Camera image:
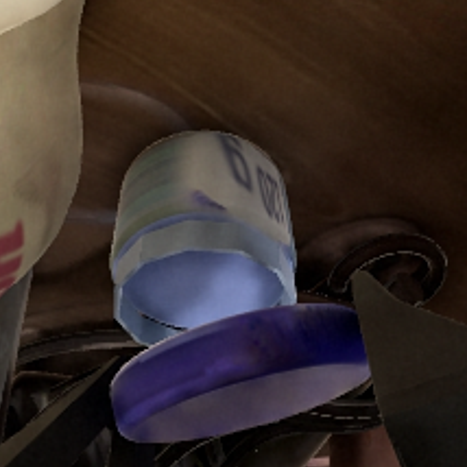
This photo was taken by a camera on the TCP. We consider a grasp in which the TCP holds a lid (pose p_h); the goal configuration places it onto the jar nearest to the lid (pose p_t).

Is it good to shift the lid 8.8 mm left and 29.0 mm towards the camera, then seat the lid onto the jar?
No. That move goes the wrong way. Tilt the lid's tail end 13° left and 18° towards the camera, pivoting on its leading end. Move the lid 8.8 mm left and 29.0 mm away from the camera. Then slide it straight on.
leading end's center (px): [238, 352]
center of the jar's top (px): [203, 308]
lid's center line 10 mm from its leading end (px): [249, 394]
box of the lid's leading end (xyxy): [113, 298, 362, 392]
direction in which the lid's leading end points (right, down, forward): [-0.23, -0.92, 0.32]
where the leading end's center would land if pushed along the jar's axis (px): [234, 239]
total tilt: 22°
